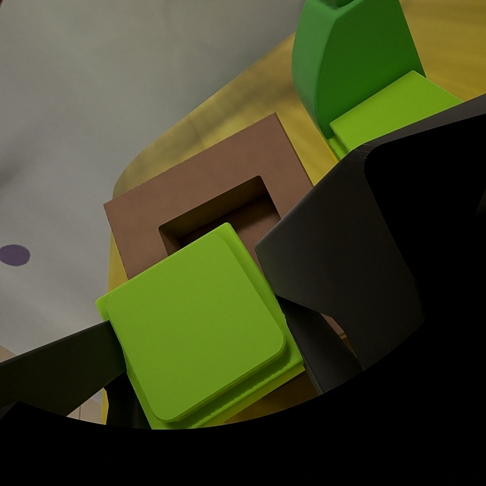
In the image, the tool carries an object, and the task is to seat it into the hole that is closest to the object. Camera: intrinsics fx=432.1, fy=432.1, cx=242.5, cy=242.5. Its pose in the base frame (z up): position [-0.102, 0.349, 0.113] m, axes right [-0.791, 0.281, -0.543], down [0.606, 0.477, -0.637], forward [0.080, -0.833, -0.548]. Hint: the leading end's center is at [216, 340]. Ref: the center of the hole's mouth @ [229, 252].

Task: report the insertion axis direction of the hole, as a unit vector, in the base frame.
[0.00, -0.61, -0.79]
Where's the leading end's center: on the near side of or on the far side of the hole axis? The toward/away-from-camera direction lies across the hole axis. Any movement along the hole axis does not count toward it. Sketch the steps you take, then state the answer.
Leading end at [216, 340], hole at [229, 252]
Gap along the axis ≈ 10.6 mm
Pushed straight in, it lands at [230, 340]
Its miss has a component of 29.2 px to the near side
Scale that way ≈ 3.66 px/mm
Offset = 29.2 / 3.66 = 8.0 mm
Final answer: near side
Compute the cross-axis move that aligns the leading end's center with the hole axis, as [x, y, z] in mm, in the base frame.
[-12.8, -15.0, 11.6]
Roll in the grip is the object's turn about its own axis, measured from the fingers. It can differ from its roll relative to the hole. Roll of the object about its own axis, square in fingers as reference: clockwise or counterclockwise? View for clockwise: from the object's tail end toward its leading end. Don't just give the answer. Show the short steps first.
Across its leading end, its midline runs from [157, 377] to [275, 304]
Square in the fingers, that would run from [153, 367] to [280, 314]
So it's rolled about 10° counterclockwise
Final answer: counterclockwise
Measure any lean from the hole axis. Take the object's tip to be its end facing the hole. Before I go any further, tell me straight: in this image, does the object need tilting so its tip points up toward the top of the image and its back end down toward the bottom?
Yes
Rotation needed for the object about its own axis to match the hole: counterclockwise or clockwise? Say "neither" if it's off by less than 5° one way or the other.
clockwise
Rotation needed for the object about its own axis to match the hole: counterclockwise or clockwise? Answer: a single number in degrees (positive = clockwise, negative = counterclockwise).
9
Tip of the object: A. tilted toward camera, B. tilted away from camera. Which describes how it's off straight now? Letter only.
B
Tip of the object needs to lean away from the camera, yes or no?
No
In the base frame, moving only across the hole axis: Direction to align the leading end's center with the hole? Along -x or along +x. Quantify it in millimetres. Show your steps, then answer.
Move toward the bottom of the picture ≈ -21.5 mm, along [0.81, 0.46, -0.35]
Move to the far side ≈ 8.0 mm, along [0.58, -0.65, 0.50]
x: -21.5 × 0.81 + 8.0 × 0.58 = -12.8 mm
Final answer: 12.8 mm -x
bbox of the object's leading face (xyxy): [129, 251, 313, 444]
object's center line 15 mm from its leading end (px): [202, 329]
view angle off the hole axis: 20°
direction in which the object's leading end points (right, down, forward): [0.14, 0.36, 0.92]
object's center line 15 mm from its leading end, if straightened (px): [193, 340]
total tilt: 11°
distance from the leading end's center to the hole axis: 22.9 mm
